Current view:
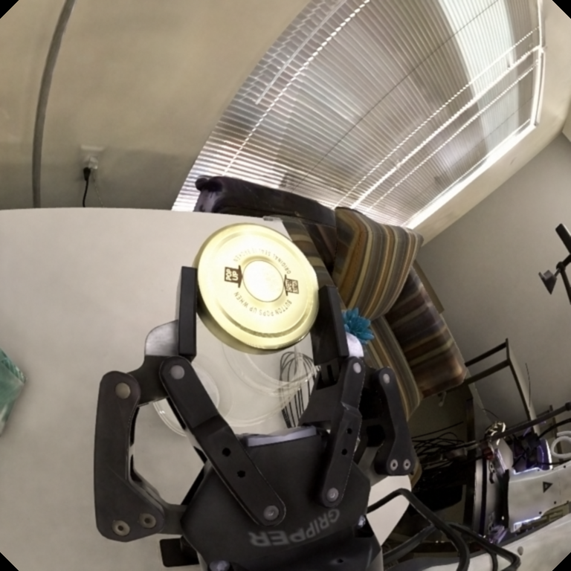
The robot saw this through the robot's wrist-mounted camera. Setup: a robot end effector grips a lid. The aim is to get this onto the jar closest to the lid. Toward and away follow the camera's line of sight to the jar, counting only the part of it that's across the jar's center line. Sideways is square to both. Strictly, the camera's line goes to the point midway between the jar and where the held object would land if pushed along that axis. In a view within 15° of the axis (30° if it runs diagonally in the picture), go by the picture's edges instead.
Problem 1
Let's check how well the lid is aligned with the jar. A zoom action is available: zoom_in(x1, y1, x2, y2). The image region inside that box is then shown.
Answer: zoom_in(40, 150, 310, 420)
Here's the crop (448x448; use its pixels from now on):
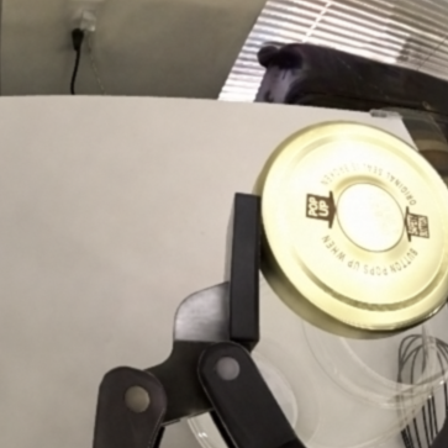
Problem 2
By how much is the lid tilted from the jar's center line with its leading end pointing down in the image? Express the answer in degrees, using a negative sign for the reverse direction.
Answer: -3
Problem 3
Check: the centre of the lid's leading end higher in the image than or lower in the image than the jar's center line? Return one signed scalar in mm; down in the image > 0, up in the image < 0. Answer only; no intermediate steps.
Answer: -28.0
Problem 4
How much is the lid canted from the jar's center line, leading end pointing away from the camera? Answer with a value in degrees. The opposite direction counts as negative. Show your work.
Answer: If it were straight, the lid would be seen about 46° from end-on
It's seen about 34° from end-on
Its rear end leans 46 - 34 = 12° towards the camera, so its leading end points away from the camera
Answer: 12
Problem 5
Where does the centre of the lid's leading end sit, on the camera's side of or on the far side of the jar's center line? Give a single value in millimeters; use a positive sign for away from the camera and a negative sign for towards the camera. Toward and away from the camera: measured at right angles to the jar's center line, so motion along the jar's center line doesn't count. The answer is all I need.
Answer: -6.8
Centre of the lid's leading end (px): (357, 229)
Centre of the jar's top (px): (402, 307)
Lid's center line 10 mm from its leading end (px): (372, 215)
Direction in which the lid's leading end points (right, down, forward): [-0.50, 0.39, 0.77]
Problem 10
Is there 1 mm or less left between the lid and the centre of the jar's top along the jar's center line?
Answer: No
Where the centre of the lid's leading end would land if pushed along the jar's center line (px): (336, 250)
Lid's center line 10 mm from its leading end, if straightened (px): (375, 211)
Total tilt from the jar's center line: 12°
